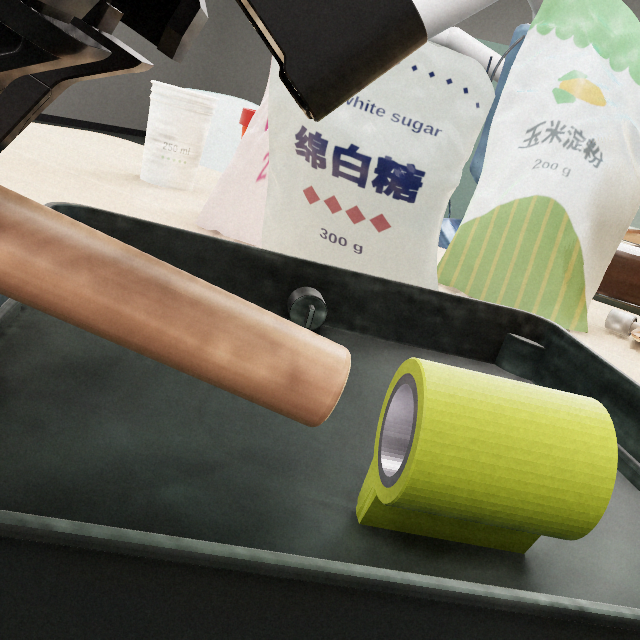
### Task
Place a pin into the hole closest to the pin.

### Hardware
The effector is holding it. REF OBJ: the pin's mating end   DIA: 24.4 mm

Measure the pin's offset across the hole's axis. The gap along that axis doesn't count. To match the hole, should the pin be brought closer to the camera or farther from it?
Closer

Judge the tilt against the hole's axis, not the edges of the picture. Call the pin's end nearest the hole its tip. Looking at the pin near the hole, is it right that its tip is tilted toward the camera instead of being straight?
No

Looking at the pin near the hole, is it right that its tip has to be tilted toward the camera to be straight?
Yes

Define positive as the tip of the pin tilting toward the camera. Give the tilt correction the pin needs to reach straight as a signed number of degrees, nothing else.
3

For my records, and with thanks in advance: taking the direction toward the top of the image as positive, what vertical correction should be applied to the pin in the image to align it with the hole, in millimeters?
-7 mm

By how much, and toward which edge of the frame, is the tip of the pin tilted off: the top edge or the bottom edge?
12° toward the bottom edge

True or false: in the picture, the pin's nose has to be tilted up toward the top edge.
True
